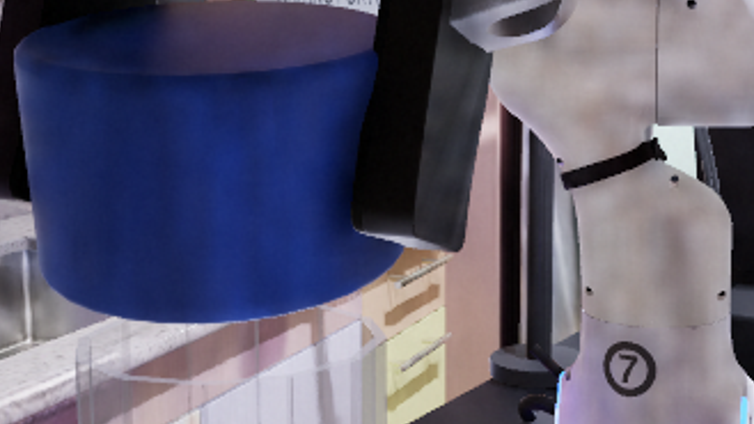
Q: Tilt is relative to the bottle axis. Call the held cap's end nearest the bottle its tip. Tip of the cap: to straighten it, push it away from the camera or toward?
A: Toward
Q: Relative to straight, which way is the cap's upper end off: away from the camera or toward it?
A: Its upper end is off toward the camera.
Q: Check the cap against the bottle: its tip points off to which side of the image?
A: Right
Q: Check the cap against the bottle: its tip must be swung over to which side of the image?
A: Left
